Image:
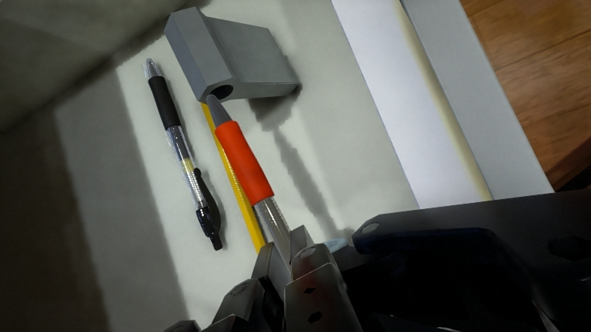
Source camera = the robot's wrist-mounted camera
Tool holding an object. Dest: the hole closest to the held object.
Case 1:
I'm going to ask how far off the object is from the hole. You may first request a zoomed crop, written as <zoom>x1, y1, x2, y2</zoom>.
<zoom>150, 60, 270, 180</zoom>
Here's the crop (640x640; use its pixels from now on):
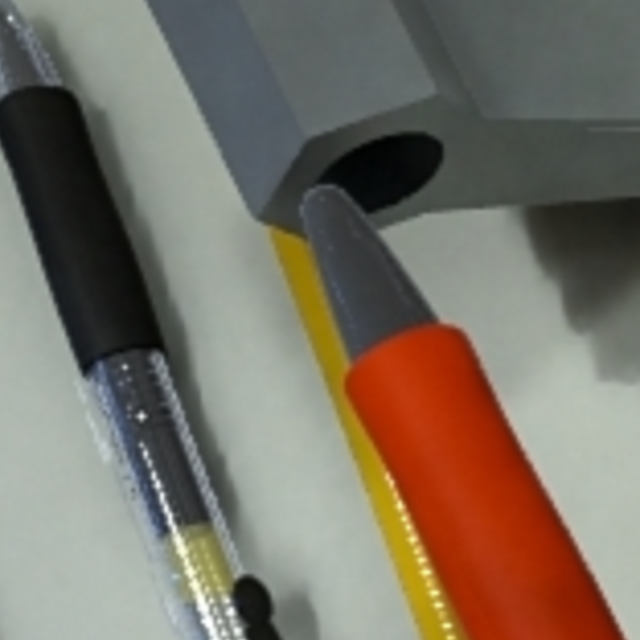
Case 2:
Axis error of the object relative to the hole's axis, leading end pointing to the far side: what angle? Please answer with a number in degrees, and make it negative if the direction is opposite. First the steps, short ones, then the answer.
Leading end at (320, 196)
30 mm back along its center line: (468, 487)
If it were straight, that would be at (467, 490)
The difference has a component of 2.5 px to the near side
At about 3.46 px/mm, that's 2.5 / 3.46 = 0.7 mm
Its back end leans asin(0.7 / 30) = 1° that way, so its leading end points to the far side
Answer: 1
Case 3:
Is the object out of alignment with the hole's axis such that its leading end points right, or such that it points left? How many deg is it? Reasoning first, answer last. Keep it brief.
Leading end at (320, 196)
30 mm back along its center line: (468, 487)
If it were straight, that would be at (467, 490)
The difference has a component of 2.7 px right
At about 11.91 px/mm, that's 2.7 / 11.91 = 0.2 mm
Its back end leans asin(0.2 / 30) = 0° that way
Answer: 0°
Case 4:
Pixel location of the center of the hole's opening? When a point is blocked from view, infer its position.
(379, 175)
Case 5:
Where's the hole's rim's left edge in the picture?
(313, 205)
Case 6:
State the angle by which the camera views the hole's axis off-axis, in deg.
62
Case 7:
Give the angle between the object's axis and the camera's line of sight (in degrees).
61
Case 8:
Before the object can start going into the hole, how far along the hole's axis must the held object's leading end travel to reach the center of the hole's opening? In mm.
0.8 mm
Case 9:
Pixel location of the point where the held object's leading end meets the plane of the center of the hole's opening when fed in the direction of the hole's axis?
(317, 189)
